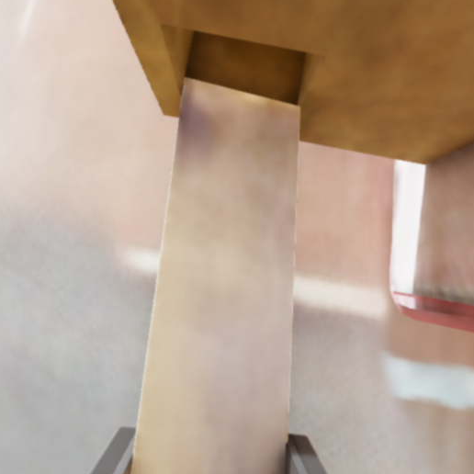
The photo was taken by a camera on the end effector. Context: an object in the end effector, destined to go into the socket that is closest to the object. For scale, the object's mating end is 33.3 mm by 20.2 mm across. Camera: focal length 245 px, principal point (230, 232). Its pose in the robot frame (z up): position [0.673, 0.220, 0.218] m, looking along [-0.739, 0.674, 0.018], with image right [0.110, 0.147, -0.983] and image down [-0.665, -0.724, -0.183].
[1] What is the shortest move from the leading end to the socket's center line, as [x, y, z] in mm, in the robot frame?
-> [6.9, -5.3, 0.2]
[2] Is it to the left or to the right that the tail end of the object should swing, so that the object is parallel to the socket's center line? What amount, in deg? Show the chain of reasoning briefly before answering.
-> Leading end at (236, 114)
50 mm back along its center line: (221, 277)
If it were straight, that would be at (206, 274)
The difference has a component of 14.8 px to the right
At about 3.51 px/mm, that's 14.8 / 3.51 = 4.2 mm
Its tail end leans asin(4.2 / 50) = 5° that way, so its leading end points to the left
Answer: Left, 5 degrees
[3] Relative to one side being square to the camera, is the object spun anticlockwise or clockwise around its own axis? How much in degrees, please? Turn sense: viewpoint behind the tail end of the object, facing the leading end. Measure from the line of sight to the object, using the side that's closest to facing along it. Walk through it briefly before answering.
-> Across its leading end, its midline runs from (183, 102) to (286, 125)
Square to the camera, that would run from (183, 109) to (289, 120)
So it's rolled about 10° clockwise
Answer: Clockwise, 10 degrees
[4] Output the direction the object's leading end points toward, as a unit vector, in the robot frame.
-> [0.52, 0.85, 0.09]
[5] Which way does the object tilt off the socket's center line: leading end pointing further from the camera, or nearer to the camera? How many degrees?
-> Further, 6 degrees
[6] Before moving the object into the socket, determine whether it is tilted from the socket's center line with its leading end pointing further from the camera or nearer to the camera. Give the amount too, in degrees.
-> Further, 6 degrees
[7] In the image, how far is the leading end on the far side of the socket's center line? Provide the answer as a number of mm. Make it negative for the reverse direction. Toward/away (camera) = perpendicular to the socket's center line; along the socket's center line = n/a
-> +8.7
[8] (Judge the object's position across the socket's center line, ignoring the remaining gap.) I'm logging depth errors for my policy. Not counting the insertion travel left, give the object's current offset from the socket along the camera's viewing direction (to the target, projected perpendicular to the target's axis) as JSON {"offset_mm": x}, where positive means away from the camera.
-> {"offset_mm": 8.7}
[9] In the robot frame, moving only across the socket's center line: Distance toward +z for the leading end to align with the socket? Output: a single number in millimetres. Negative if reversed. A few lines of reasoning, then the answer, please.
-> Move to the right ≈ -1.0 mm, along [-0.07, 0.06, -1.00]
Move further from the camera ≈ -8.7 mm, along [-0.79, 0.61, 0.09]
z: -1.0 × -1.0 + -8.7 × 0.09 = 0.2 mm
Answer: +0.2
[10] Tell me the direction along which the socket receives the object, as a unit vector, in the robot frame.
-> [0.61, 0.79, 0.00]
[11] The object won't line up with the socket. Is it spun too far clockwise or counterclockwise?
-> It's spun 10° too far clockwise.
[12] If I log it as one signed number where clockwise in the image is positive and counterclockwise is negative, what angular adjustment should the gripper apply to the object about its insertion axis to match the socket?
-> -10°
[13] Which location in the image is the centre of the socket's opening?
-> (240, 79)
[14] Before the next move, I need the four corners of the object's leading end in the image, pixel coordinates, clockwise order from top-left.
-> (184, 76), (301, 105), (274, 142), (182, 122)
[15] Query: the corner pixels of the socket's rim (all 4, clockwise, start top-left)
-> (159, 23), (327, 56), (295, 117), (180, 95)
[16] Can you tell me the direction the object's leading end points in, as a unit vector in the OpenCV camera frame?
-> [0.09, -0.98, 0.18]
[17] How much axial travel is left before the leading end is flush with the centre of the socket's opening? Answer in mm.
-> 5.2 mm
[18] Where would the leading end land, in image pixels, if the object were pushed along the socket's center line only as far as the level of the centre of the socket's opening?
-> (239, 99)
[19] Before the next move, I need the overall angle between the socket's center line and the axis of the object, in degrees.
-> 8 degrees
